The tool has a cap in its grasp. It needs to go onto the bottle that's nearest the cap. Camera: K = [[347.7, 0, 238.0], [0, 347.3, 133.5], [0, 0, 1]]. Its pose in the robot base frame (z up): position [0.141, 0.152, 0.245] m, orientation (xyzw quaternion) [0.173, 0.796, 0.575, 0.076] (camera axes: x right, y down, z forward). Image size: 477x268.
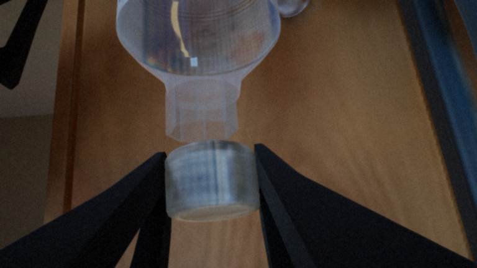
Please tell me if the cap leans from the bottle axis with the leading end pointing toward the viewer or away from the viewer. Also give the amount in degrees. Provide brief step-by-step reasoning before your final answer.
If it were straight, the cap would be seen about 74° from end-on
It's seen about 70° from end-on
Its tail end leans 74 - 70 = 4° toward the viewer, so its leading end points away from the viewer
So: away, 4 degrees

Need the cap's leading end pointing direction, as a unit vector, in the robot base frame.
[0.04, 0.06, -1.00]

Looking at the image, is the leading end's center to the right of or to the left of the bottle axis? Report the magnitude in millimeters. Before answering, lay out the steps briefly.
Leading end at (210, 154), bottle at (202, 132)
Gap along the axis ≈ 7.8 mm
Pushed straight on, it lands at (209, 132)
Its miss has a component of 7.2 px to the right
Scale that way ≈ 3.02 px/mm
Offset = 7.2 / 3.02 = 2.4 mm
So: right, 2.4 mm

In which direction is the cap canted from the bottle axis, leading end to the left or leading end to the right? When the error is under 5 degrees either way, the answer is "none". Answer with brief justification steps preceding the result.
Leading end at (210, 154)
10 mm back along its center line: (212, 184)
If it were straight, that would be at (212, 185)
The difference has a component of 0.4 px to the right
At about 3.18 px/mm, that's 0.4 / 3.18 = 0.1 mm
Its tail end leans asin(0.1 / 10) = 1° that way, so its leading end points to the left
So: none

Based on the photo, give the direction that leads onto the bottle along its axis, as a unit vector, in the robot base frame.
[0.00, 0.00, -1.00]

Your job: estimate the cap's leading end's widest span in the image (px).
83 px

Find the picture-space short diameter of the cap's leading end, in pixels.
29 px

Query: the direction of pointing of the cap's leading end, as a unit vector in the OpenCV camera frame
[-0.09, -0.92, 0.39]

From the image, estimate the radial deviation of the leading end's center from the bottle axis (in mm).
2.4 mm
